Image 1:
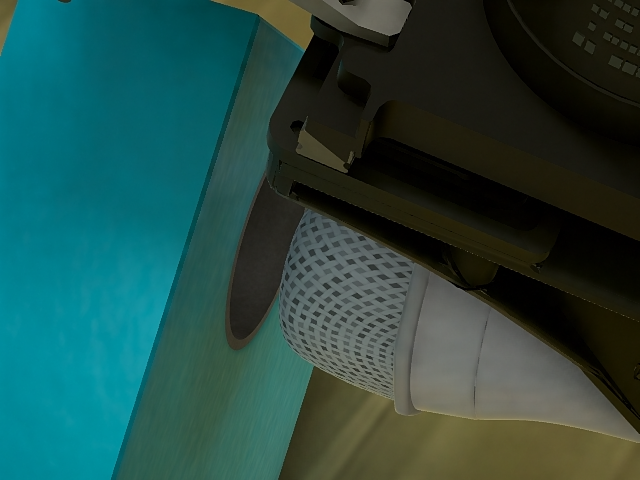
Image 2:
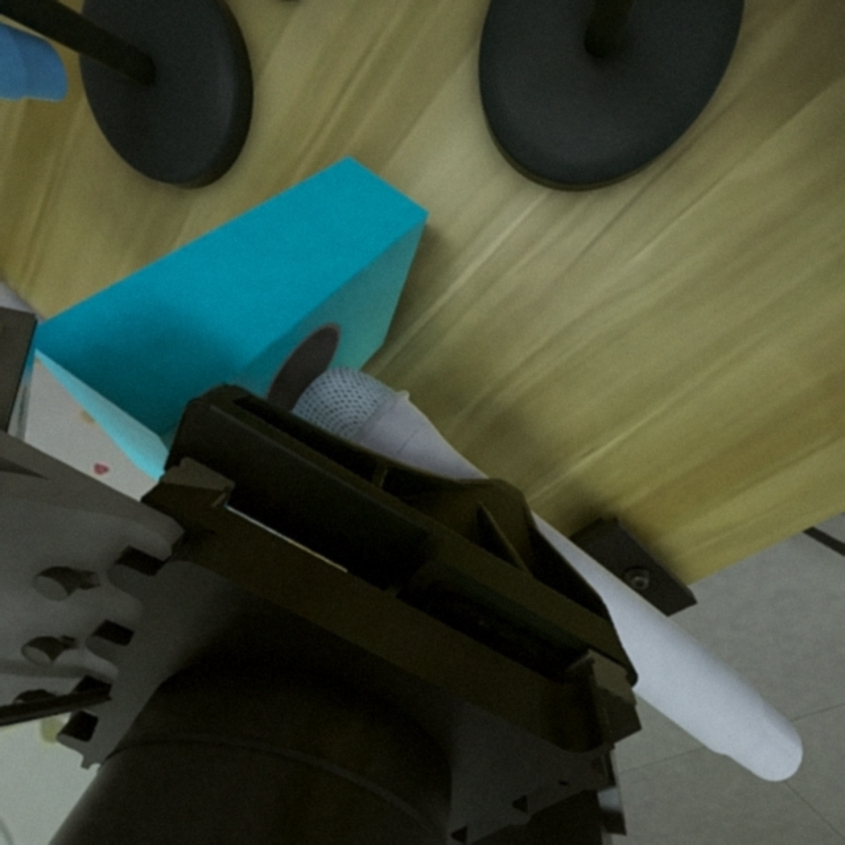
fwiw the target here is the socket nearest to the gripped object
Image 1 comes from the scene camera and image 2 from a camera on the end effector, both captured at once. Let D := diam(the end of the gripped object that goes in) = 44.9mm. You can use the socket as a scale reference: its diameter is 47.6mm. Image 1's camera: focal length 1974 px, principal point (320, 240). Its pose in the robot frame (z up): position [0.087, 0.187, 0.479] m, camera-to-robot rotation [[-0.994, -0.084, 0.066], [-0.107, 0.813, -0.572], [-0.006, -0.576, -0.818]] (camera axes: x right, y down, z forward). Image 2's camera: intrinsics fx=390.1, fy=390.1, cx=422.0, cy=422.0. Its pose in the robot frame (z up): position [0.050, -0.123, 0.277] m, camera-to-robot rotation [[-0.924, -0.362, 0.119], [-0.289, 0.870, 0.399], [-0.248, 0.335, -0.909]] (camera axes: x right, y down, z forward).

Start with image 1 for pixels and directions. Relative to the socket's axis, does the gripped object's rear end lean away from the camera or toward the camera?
toward

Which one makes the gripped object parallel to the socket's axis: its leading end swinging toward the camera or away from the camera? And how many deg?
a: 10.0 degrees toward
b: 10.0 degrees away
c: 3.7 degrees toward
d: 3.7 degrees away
c

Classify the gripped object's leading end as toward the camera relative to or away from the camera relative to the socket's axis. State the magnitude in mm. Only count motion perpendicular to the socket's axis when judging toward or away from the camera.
toward, 3.6 mm

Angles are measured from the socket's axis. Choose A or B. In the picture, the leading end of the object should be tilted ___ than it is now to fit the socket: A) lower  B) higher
B

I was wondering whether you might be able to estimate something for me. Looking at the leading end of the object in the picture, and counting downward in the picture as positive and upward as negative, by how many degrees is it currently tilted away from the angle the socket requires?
+2.4°
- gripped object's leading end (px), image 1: (299, 263)
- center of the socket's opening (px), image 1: (272, 235)
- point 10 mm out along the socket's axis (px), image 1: (314, 249)
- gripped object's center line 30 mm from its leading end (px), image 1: (431, 298)
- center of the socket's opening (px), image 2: (303, 373)
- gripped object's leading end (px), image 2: (313, 395)
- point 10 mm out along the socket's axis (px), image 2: (322, 387)
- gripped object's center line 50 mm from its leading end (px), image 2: (403, 464)
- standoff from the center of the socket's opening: 8.5 mm
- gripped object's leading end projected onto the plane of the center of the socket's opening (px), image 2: (298, 383)
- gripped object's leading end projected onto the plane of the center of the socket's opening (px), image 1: (262, 251)

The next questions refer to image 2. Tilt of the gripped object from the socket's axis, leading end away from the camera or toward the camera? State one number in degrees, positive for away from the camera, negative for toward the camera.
+3.9

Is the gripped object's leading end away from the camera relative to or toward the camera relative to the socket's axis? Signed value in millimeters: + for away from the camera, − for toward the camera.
+1.8

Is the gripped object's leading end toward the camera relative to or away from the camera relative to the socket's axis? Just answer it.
away
